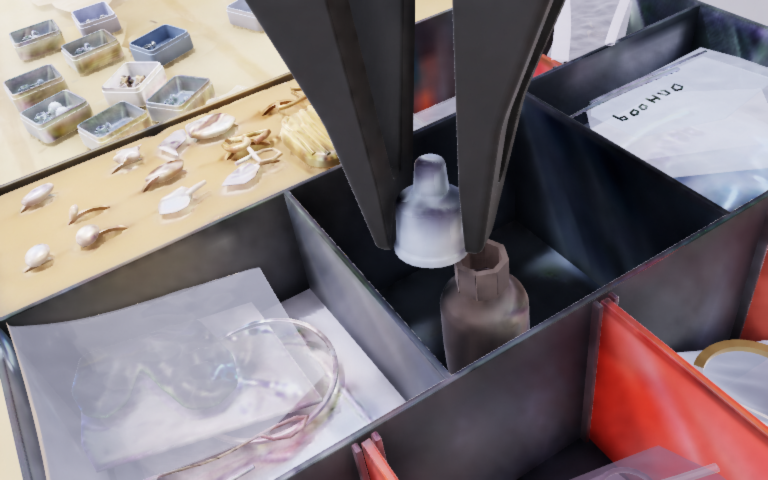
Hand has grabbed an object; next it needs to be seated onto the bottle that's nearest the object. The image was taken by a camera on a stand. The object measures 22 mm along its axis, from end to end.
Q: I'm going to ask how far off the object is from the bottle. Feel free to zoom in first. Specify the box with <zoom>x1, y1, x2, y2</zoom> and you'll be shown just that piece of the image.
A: <zoom>330, 100, 590, 360</zoom>
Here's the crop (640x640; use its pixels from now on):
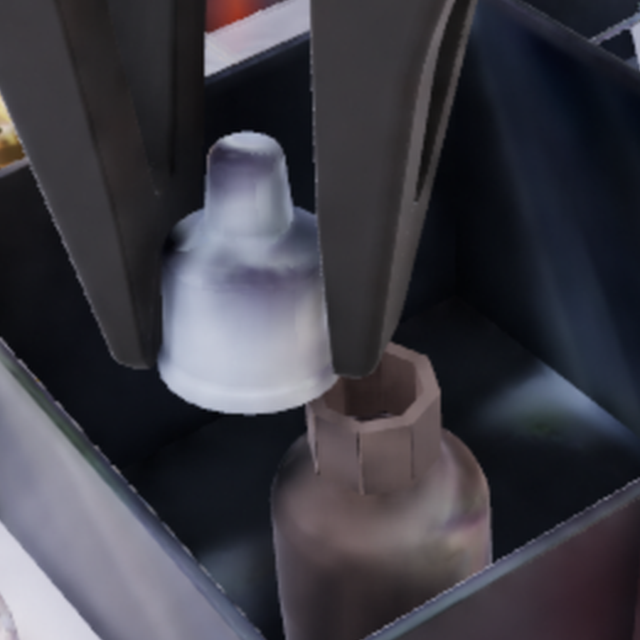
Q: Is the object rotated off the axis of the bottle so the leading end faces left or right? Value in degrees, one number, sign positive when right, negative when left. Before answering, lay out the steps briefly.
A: Leading end at (249, 365)
20 mm back along its center line: (245, 163)
If it were straight, that would be at (229, 188)
The difference has a component of 16.8 px right
At about 11.94 px/mm, that's 16.8 / 11.94 = 1.4 mm
Its top leans asin(1.4 / 20) = 4° that way, so its leading end points left
Final answer: -4
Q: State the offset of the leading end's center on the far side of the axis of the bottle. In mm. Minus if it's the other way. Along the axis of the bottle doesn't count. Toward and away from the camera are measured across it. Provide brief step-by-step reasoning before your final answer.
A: Leading end at (249, 365), bottle at (371, 385)
Gap along the axis ≈ 6.4 mm
Pushed straight on, it lands at (255, 415)
Its miss has a component of 21.2 px closer to the camera
Scale that way ≈ 7.45 px/mm
Offset = 21.2 / 7.45 = 2.8 mm
Final answer: -2.8
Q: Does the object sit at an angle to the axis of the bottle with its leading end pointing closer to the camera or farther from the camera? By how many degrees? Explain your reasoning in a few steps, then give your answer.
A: If it were straight, the object would be seen about 47° from end-on
It's seen about 59° from end-on
Its top leans 59 - 47 = 12° farther from the camera, so its leading end points closer to the camera
Final answer: Closer, 12°
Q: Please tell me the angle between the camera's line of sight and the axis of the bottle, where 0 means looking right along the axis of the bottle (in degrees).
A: 46°
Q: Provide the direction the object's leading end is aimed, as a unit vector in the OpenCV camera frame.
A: [0.05, 0.86, 0.51]
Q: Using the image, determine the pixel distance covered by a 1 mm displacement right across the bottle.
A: 10.8
